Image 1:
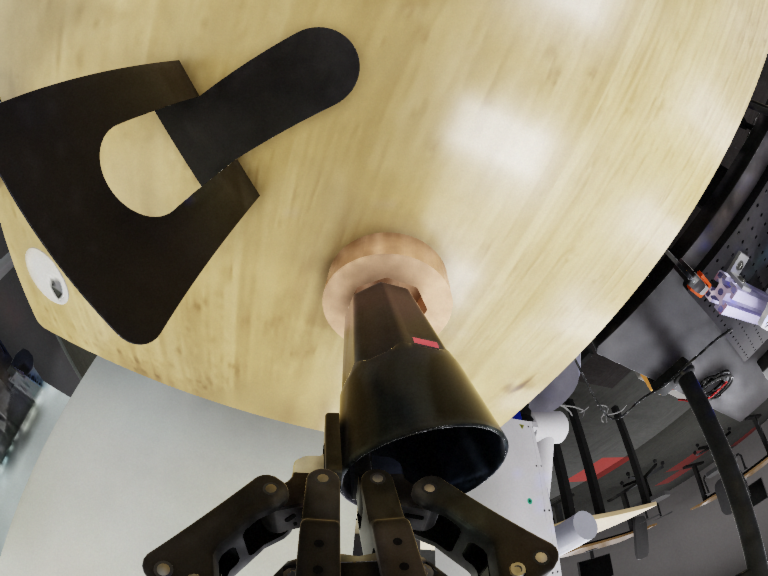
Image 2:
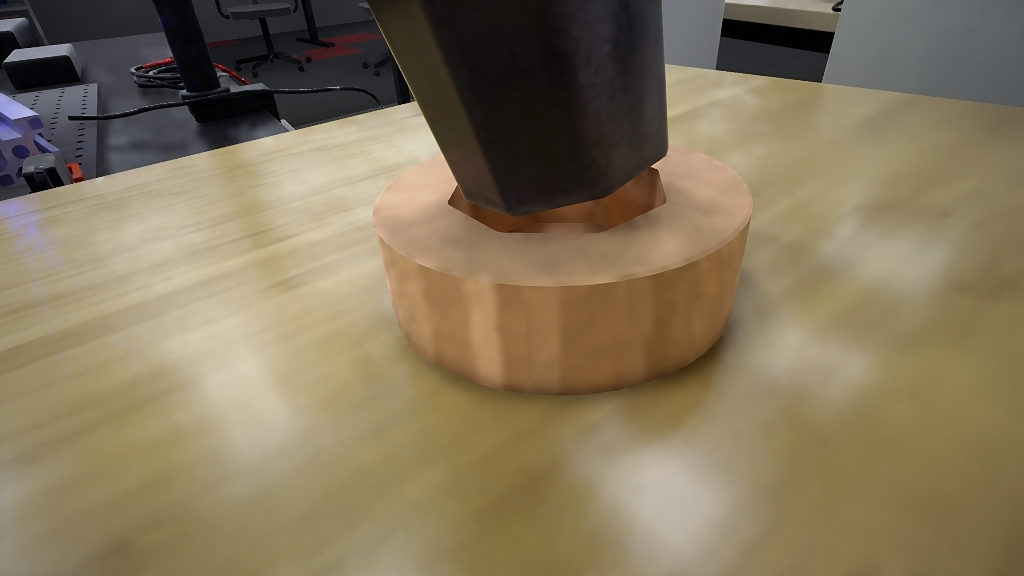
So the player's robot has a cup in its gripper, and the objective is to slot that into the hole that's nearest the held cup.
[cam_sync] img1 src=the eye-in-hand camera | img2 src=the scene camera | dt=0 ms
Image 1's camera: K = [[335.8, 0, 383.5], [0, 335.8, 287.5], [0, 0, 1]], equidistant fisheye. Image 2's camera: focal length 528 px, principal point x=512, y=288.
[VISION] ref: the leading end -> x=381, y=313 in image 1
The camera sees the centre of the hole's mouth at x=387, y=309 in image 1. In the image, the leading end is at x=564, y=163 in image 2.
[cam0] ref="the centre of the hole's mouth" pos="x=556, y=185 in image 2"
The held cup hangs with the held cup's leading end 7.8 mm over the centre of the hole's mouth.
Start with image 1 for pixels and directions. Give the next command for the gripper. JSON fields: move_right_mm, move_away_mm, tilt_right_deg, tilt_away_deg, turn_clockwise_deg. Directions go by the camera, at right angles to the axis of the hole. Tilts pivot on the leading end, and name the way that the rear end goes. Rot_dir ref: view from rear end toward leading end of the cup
{"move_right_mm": 4.2, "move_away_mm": 3.2, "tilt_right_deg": -10, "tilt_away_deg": 9, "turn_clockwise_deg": 0}
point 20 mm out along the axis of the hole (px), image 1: x=386, y=328
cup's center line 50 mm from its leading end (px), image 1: x=394, y=358
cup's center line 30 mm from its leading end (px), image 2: x=531, y=41
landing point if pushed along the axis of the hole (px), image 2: x=564, y=192
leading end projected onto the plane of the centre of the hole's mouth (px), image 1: x=381, y=306

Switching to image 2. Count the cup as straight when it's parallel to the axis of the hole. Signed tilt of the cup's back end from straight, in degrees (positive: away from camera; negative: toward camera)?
-3°
